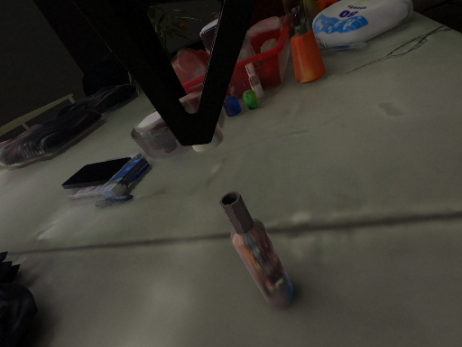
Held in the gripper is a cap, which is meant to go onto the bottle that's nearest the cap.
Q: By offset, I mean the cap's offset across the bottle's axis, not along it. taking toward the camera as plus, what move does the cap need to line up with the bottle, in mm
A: +7.0 mm
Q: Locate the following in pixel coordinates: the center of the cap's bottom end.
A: (209, 144)
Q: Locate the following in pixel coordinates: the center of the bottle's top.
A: (229, 198)
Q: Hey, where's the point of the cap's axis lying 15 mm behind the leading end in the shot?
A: (197, 118)
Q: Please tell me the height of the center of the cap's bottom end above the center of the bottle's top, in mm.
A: 31.6
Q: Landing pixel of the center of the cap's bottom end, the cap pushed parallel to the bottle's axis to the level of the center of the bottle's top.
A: (232, 189)
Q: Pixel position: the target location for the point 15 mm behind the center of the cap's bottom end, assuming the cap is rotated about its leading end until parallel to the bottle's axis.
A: (196, 119)
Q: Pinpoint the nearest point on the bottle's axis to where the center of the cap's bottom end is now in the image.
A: (205, 152)
